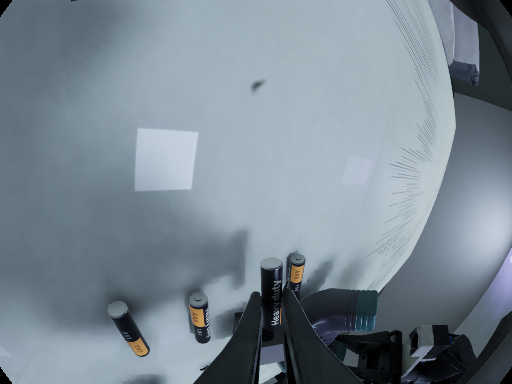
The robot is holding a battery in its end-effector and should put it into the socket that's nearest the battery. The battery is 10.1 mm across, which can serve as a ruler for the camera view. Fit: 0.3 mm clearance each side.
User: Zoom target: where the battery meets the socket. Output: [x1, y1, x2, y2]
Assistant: [240, 264, 360, 384]
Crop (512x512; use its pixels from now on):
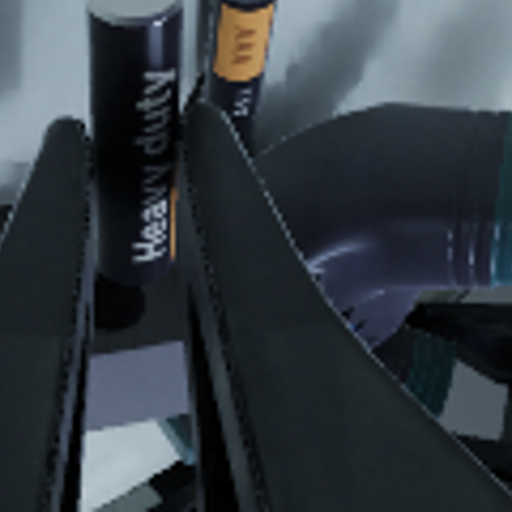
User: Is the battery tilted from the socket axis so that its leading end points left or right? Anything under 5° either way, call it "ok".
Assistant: right
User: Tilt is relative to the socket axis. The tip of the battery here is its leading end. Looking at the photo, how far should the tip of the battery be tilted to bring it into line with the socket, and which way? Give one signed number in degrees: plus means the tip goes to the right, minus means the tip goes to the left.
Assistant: -11°
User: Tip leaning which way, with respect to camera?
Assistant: Toward the camera.
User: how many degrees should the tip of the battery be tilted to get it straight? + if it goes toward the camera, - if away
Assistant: -4°
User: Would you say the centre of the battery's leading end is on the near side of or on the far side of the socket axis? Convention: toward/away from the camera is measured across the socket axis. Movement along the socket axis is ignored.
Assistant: near side
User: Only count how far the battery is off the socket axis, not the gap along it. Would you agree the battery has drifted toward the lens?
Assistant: Yes
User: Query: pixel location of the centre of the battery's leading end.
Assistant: [134, 264]
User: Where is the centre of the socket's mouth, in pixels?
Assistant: [110, 301]
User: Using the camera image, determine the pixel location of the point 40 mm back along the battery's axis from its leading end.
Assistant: [135, 26]
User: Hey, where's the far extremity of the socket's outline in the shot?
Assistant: [120, 274]
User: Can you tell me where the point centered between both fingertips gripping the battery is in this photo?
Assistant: [134, 143]
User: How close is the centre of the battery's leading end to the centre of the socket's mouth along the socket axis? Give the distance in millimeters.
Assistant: 19.4 mm
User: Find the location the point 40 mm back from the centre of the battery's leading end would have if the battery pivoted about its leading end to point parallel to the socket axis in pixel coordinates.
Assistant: [202, 57]
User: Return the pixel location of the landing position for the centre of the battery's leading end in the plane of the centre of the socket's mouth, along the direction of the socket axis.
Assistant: [110, 330]
